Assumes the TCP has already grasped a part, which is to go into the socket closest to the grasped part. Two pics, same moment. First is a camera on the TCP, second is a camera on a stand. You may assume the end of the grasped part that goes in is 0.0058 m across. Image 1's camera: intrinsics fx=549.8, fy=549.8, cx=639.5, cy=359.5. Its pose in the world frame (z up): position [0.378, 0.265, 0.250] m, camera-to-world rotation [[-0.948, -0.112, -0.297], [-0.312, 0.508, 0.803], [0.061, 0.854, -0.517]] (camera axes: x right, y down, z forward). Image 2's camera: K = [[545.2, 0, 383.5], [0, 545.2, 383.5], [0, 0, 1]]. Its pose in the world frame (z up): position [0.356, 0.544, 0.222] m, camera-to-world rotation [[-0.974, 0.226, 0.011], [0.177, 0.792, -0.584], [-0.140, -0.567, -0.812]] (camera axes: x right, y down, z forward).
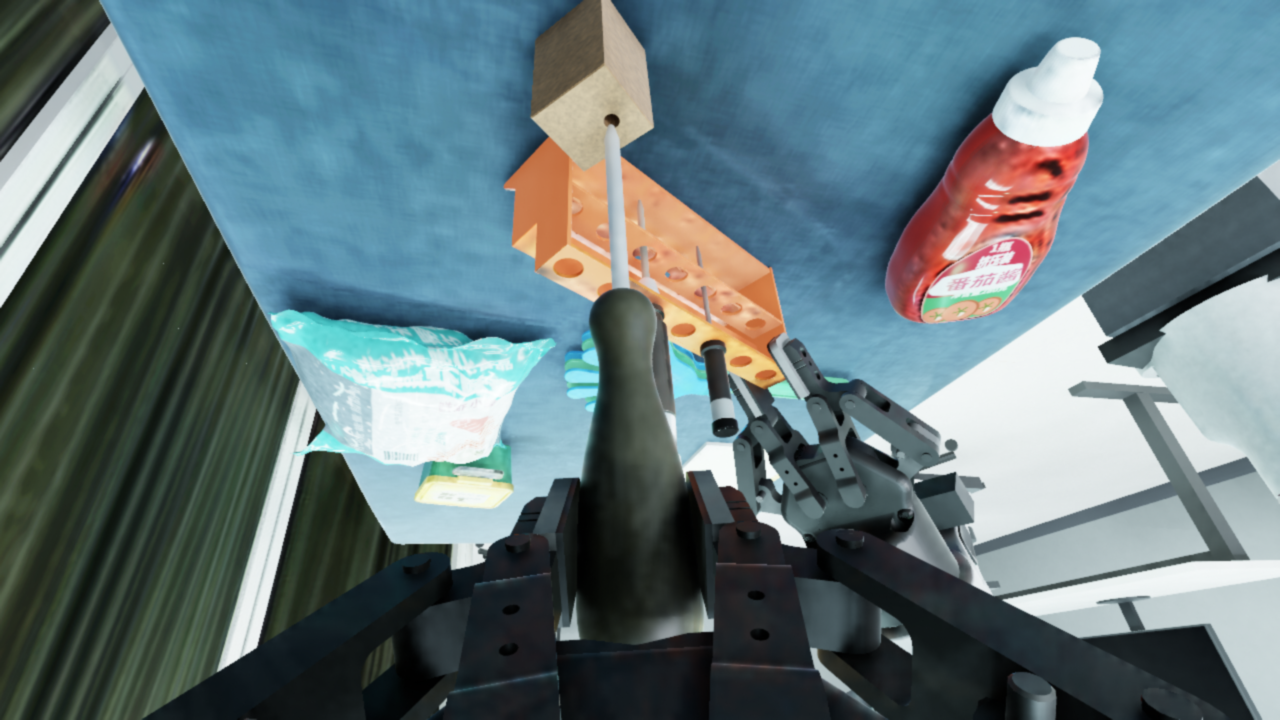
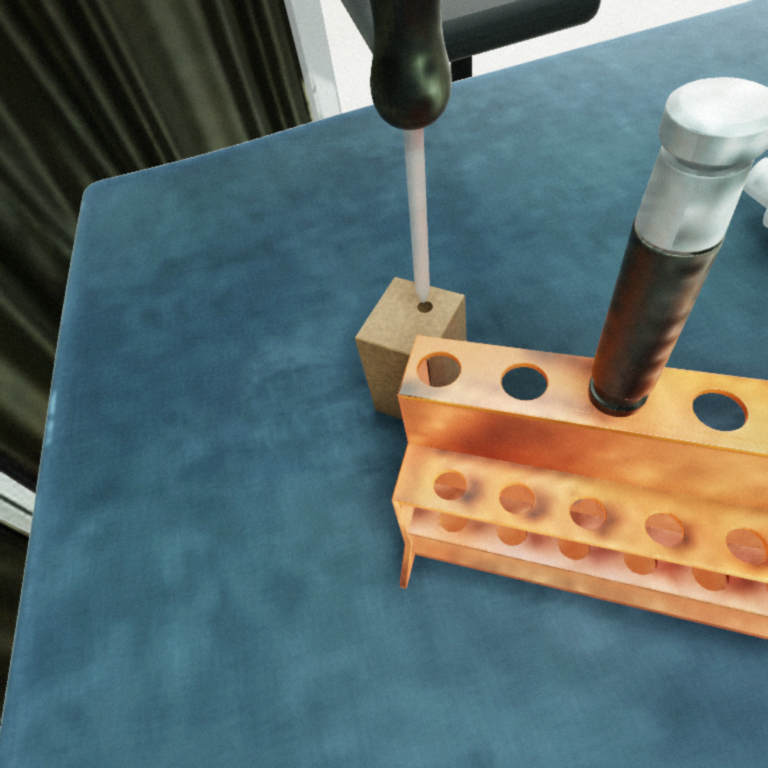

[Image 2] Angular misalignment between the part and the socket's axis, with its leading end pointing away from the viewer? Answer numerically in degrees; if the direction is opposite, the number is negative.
4
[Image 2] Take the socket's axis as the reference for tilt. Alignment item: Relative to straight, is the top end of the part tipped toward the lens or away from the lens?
The top end is tipped 4° toward the lens.
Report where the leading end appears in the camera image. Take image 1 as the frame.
(611, 127)
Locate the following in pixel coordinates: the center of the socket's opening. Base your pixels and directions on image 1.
(611, 121)
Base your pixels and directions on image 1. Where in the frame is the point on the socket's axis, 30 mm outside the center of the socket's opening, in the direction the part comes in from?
(614, 173)
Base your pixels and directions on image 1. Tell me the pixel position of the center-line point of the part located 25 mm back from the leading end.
(613, 175)
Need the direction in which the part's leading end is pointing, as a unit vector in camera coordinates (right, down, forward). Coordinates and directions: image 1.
[-0.07, -0.89, 0.45]
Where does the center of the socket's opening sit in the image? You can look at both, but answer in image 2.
(425, 306)
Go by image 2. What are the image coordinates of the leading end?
(423, 300)
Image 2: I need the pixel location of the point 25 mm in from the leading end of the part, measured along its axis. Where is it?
(420, 255)
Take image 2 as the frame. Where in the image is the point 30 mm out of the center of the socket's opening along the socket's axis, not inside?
(418, 250)
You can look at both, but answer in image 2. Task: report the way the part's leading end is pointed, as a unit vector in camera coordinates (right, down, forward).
[0.10, 0.51, 0.85]
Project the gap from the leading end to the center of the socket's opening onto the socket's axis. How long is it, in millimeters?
4 mm
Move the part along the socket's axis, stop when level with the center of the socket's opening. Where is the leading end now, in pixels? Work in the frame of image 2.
(423, 306)
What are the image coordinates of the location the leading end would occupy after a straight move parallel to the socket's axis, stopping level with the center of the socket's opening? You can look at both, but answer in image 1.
(610, 120)
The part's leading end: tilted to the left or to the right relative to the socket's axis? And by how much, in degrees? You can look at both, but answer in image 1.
0°
